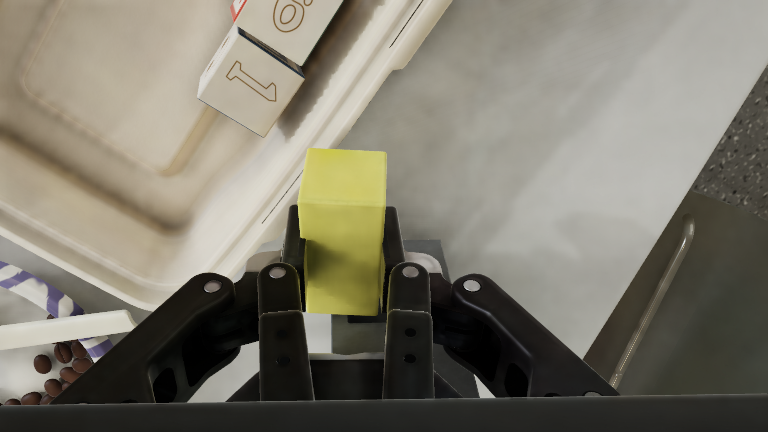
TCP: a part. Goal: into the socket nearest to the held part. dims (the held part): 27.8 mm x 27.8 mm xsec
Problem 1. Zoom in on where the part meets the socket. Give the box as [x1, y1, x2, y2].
[180, 120, 440, 380]
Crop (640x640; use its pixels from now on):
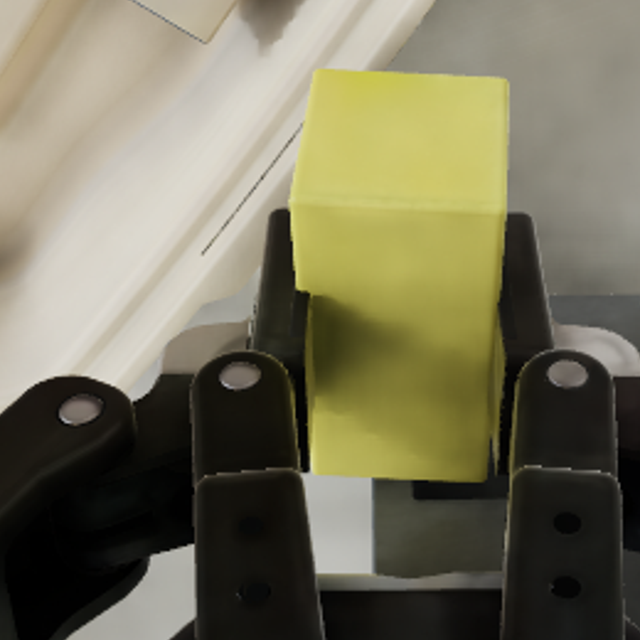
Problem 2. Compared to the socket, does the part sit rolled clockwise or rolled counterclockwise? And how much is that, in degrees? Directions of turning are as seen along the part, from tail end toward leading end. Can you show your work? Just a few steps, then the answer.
Across its leading end, its midline runs from (321, 408) to (489, 415)
Matched to the socket, that would run from (320, 414) to (489, 409)
So it's rolled about 5° clockwise
So: Clockwise, 5°
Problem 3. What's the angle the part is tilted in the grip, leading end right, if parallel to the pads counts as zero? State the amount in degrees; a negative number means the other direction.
2
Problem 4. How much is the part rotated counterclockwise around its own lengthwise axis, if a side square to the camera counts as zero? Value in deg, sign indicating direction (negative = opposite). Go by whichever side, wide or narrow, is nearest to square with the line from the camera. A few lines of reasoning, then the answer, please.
Across its leading end, its midline runs from (321, 408) to (489, 415)
Square to the camera, that would run from (320, 412) to (489, 411)
So it's rolled about 4° clockwise
So: -4
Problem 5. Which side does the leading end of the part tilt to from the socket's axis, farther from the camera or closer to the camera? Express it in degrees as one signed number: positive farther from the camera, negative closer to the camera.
7
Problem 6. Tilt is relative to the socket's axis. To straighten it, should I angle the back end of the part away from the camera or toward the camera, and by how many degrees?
Away from the camera, 7 degrees
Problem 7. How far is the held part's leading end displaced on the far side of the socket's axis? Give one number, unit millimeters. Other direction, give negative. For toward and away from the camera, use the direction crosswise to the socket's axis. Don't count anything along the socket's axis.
1.2
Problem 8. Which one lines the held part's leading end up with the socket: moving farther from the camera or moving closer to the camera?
Closer
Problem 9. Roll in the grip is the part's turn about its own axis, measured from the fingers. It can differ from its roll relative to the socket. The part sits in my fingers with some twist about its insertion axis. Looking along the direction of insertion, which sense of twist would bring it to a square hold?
Counterclockwise
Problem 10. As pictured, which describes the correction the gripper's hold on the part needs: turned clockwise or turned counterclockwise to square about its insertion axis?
It needs to be turned counterclockwise.
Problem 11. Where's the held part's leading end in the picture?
(405, 412)
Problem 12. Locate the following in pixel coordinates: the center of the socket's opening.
(497, 431)
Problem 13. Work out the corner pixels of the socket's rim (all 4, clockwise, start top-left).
(407, 372), (573, 369), (596, 496), (412, 500)
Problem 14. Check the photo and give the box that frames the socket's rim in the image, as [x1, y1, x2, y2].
[407, 369, 596, 500]
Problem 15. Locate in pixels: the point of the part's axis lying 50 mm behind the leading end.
(405, 190)
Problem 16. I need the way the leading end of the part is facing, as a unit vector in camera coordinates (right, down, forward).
[-0.05, 0.71, 0.70]
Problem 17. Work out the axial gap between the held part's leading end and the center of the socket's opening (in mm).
2.5 mm
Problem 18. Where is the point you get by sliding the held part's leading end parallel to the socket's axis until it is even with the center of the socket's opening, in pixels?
(405, 422)
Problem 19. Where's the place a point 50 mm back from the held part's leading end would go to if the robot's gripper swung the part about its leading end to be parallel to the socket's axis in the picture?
(409, 163)
